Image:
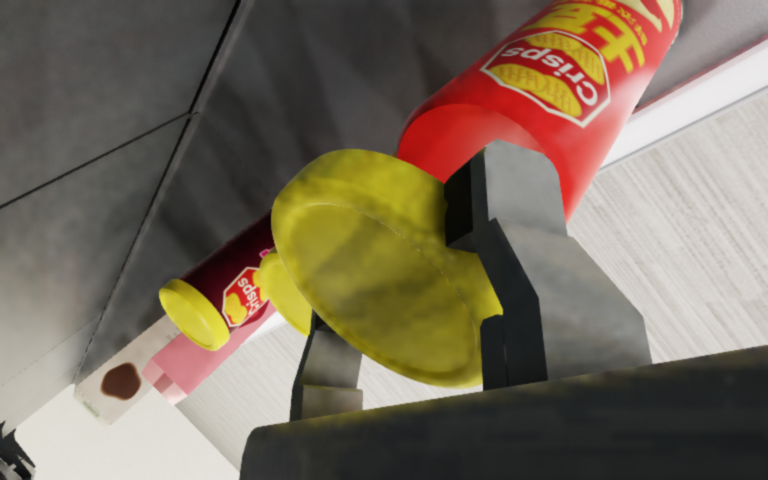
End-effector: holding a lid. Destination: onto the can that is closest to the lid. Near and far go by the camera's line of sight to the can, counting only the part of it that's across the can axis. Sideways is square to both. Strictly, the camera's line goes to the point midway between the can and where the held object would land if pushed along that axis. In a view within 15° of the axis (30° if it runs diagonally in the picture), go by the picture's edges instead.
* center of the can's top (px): (471, 188)
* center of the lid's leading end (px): (399, 265)
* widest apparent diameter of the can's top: 182 px
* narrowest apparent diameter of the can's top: 141 px
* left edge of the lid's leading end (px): (299, 179)
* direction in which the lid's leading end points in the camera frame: [0.56, -0.61, 0.55]
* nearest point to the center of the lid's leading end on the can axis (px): (392, 279)
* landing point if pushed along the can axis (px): (480, 173)

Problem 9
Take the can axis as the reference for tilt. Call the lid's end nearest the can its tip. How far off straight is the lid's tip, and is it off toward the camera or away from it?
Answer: 5°, toward the camera

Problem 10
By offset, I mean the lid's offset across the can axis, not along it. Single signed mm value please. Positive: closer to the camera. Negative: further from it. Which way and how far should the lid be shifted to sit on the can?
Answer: -7.3

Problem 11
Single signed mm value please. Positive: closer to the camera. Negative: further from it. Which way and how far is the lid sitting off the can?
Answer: 7.3
